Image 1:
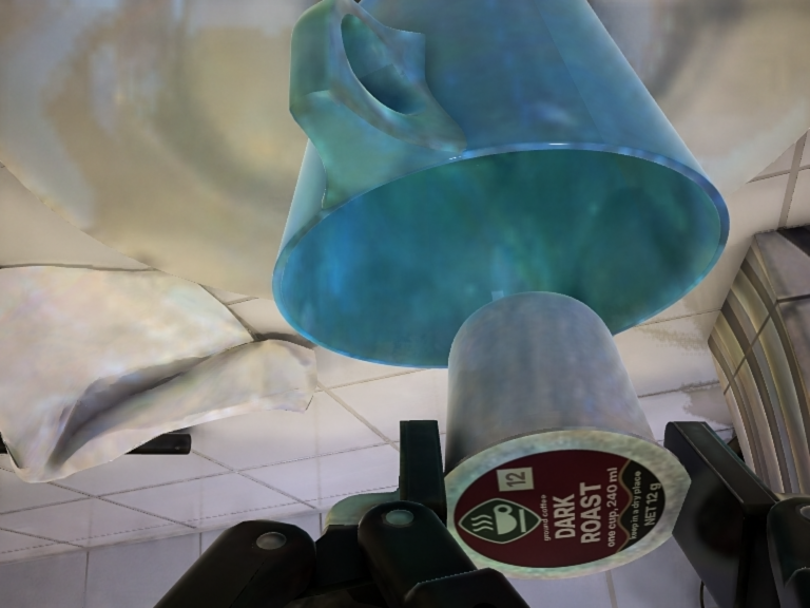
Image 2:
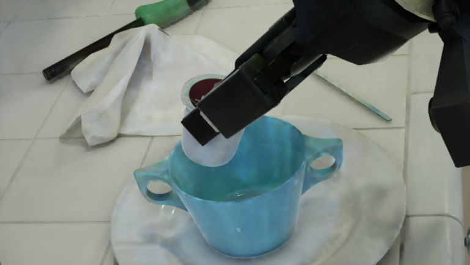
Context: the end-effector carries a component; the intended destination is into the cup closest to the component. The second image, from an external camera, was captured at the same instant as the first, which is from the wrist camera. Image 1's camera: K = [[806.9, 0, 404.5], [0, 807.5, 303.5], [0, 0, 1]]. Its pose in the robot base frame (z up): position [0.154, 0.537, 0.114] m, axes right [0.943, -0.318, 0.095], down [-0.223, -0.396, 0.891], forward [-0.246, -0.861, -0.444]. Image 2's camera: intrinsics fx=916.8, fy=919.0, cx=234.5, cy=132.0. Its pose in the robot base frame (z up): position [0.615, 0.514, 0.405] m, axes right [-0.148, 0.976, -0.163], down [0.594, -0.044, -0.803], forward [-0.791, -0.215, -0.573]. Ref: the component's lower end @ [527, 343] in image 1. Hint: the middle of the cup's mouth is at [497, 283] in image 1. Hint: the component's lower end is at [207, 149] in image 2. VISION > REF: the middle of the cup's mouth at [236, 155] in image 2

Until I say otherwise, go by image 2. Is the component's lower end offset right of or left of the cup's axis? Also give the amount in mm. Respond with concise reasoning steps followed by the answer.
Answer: Leading end at [207, 149], cup at [236, 155]
Gap along the axis ≈ 7.7 mm
Pushed straight in, it lands at [209, 158]
Its miss has a component of 26.8 px left
Scale that way ≈ 1.46 px/mm
Offset = 26.8 / 1.46 = 18.4 mm
So: 18.4 mm left
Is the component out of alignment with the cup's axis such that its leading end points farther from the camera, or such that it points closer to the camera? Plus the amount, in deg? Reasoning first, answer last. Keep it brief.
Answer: Leading end at [207, 149]
10 mm back along its center line: [210, 139]
If it were straight, that would be at [204, 138]
The difference has a component of 1.2 px closer to the camera
At about 0.85 px/mm, that's 1.2 / 0.85 = 1.4 mm
Its tail end leans asin(1.4 / 10) = 8° that way, so its leading end points farther from the camera
So: 8° farther
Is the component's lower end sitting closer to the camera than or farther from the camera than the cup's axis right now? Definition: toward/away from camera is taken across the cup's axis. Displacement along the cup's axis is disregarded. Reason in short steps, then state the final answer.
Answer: Image 2: leading end at [207, 149], cup at [236, 155]
Image 1: leading end at [527, 343], cup at [497, 283]
Let g be the gap along the axis, d the offset away from image 2's camera, and s the offset to the right in image 2
s ≈ -18.3 mm
In image 2 it looks 8.0 mm out along the axis: 0.8 g + 0.59 d + 0.01 s = 8.0
In image 1 it looks 4.6 mm across the axis (right is positive): -0.91 d - 0.42 s = 4.6
Solving: g = 7.7 mm, d = 3.4 mm
So: Farther
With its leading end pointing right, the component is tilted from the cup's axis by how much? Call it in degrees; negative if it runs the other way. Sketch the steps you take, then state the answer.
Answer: Leading end at [207, 149]
10 mm back along its center line: [210, 139]
If it were straight, that would be at [204, 138]
The difference has a component of 5.0 px right
At about 1.49 px/mm, that's 5.0 / 1.49 = 3.4 mm
Its tail end leans asin(3.4 / 10) = 20° that way, so its leading end points left
So: -20
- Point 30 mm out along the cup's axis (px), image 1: [519, 413]
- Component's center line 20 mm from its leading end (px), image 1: [539, 409]
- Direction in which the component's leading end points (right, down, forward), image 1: [-0.01, -0.68, 0.74]
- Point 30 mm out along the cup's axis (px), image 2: [229, 120]
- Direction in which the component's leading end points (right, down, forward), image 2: [-0.20, 0.74, 0.65]
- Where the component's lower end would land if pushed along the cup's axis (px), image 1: [522, 314]
